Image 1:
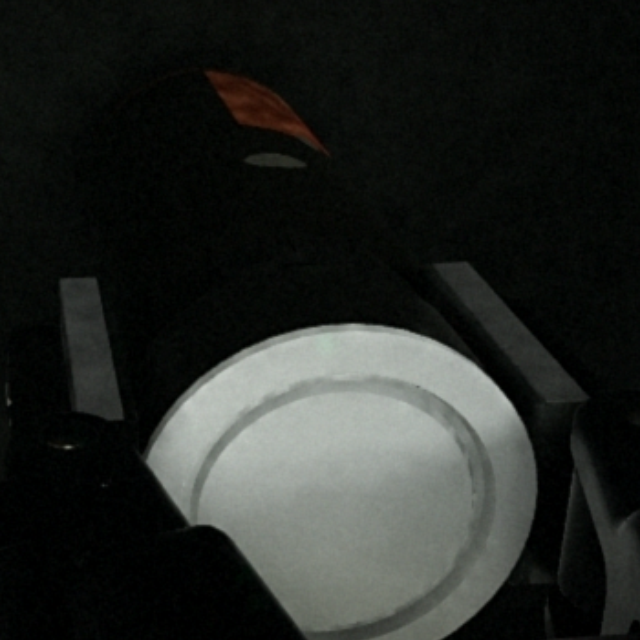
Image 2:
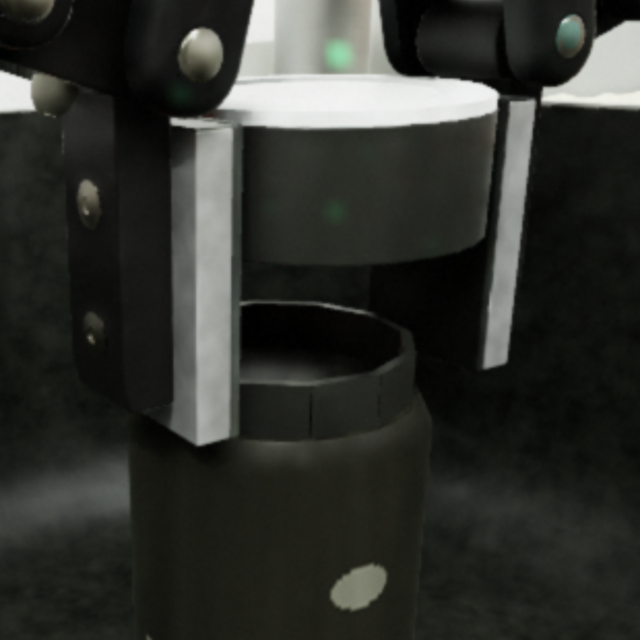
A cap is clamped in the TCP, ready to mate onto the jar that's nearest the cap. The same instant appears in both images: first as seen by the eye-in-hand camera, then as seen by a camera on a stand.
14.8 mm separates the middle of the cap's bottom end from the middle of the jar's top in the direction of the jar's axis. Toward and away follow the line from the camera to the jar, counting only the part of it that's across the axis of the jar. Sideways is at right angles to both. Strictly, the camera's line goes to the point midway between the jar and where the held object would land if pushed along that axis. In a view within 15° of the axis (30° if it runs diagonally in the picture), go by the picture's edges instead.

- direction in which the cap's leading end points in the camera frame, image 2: [0.02, 0.93, 0.37]
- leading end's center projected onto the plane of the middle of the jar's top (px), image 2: [311, 336]
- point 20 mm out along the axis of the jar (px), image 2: [283, 186]
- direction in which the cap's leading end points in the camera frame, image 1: [-0.02, -0.36, 0.93]

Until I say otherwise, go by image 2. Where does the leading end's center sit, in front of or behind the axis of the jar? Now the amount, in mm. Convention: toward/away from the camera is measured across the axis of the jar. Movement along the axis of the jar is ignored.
1.1 mm behind

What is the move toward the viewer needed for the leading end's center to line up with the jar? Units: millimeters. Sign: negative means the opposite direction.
1.1
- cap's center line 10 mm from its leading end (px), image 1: [318, 478]
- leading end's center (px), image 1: [296, 431]
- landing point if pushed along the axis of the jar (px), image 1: [268, 370]
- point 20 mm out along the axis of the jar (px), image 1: [342, 467]
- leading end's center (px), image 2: [315, 226]
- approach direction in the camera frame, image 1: [-0.01, -0.37, 0.93]
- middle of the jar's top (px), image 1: [299, 382]
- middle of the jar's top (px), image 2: [279, 337]
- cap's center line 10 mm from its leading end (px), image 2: [318, 146]

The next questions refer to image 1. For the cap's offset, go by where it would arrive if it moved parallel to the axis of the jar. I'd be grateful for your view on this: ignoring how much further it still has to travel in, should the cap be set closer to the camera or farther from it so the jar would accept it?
farther

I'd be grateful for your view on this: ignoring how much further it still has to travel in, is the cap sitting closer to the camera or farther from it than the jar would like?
closer
